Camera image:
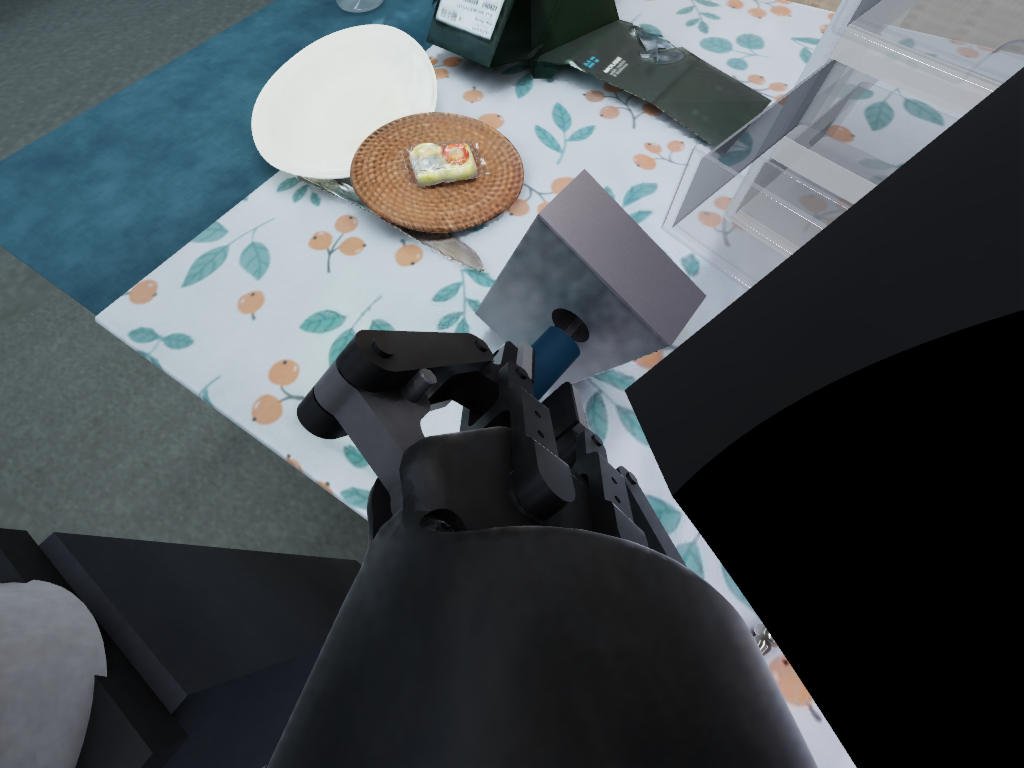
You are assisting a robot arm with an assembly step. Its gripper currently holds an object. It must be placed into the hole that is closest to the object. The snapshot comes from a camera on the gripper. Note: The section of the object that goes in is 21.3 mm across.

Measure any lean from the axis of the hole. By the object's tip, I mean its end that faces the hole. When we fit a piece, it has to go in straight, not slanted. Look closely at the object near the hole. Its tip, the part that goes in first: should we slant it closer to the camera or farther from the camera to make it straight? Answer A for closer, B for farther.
B
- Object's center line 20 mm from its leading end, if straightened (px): [540, 368]
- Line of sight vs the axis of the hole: 59.5°
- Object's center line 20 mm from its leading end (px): [538, 369]
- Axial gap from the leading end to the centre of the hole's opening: 8.9 mm

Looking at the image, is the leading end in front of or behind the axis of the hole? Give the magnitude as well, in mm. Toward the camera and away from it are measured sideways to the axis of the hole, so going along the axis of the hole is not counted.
Behind, 0.2 mm
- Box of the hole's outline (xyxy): [551, 308, 589, 342]
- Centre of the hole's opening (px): [570, 325]

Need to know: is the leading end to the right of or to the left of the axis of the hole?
Right

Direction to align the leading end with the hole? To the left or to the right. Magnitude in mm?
Left, 2.7 mm
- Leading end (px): [564, 341]
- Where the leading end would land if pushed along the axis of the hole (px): [574, 329]

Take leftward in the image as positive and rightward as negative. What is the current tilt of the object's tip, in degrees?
-2.4°

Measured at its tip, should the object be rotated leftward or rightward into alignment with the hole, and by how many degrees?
Leftward, 2.4°
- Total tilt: 7.9°
